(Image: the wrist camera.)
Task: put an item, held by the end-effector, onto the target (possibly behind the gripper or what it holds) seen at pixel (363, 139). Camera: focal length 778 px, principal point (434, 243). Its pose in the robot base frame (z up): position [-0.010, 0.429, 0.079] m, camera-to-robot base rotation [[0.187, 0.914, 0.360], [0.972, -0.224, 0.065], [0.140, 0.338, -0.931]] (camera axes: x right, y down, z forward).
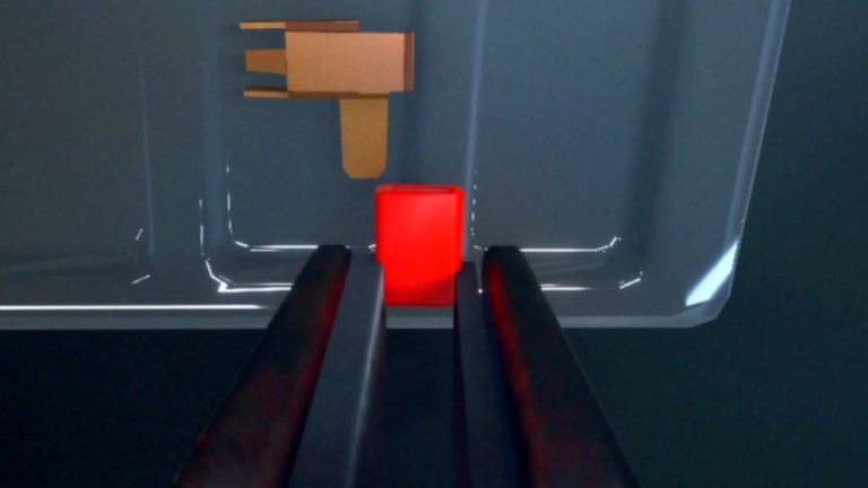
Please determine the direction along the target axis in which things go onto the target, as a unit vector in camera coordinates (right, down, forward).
[-0.14, -0.34, 0.93]

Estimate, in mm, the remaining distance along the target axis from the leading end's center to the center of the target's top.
Hard to tell from nearly end-on: roughly 0 to 6 mm. A side view would settle it.

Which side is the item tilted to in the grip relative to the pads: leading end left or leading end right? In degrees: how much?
0.1° right

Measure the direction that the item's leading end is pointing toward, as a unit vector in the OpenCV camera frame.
[0.00, -0.30, 0.95]

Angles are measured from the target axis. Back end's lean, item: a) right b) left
b

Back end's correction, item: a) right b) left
a

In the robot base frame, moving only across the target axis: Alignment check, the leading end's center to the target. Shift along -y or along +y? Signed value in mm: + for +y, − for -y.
-3.0

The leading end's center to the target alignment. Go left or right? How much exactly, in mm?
2.1 mm left

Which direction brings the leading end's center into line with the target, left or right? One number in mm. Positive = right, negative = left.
-2.1

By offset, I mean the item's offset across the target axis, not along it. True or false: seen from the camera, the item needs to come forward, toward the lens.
True

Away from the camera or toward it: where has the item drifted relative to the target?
Away from it

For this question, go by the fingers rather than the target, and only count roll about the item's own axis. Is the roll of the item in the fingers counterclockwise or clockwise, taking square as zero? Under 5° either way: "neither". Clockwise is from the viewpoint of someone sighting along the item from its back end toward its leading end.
neither

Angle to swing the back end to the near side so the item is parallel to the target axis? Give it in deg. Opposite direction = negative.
-4.6

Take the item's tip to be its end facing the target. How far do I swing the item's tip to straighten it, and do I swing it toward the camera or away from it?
4.6°, toward the camera

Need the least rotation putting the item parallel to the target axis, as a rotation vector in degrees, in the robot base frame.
[-7, 4, 0]

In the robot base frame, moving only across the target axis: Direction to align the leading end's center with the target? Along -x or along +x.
-x

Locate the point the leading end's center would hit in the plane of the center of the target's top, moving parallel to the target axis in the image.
(413, 225)

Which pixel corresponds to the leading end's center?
(418, 238)

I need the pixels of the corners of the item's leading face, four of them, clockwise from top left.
(377, 181), (462, 183), (458, 293), (377, 291)

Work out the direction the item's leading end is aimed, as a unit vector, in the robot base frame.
[0.07, 0.13, -0.99]

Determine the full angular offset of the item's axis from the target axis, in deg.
8.3
